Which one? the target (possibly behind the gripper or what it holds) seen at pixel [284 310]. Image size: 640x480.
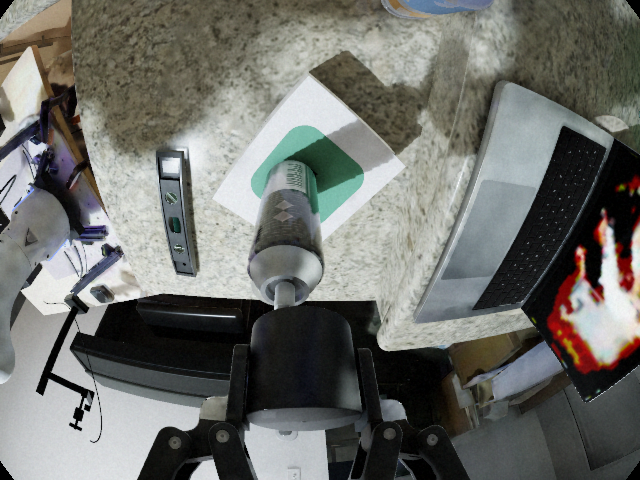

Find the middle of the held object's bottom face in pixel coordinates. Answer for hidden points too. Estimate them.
(301, 334)

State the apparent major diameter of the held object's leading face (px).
98 px

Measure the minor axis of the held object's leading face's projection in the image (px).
50 px

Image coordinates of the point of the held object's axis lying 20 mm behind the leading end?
(302, 368)

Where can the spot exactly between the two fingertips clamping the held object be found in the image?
(301, 351)

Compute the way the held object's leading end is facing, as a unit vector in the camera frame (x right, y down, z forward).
[-0.06, -0.63, 0.78]

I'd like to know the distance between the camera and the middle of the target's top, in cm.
15.4 cm

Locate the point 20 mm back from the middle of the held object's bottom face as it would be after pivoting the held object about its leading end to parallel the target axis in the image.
(302, 369)

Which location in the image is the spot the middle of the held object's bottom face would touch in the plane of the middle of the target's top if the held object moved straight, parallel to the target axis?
(300, 308)

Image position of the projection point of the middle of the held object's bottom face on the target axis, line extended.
(283, 336)

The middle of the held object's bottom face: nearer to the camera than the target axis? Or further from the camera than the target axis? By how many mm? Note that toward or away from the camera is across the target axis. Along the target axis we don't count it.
Nearer, 2 mm

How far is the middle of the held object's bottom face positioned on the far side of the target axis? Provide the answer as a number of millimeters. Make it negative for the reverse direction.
-2

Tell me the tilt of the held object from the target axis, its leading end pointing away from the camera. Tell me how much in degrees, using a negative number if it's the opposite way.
0.1

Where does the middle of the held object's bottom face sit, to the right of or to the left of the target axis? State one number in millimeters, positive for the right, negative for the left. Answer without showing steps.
9

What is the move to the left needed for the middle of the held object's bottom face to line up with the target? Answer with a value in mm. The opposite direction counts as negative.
9

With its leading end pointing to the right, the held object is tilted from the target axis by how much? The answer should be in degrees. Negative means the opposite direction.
0.1
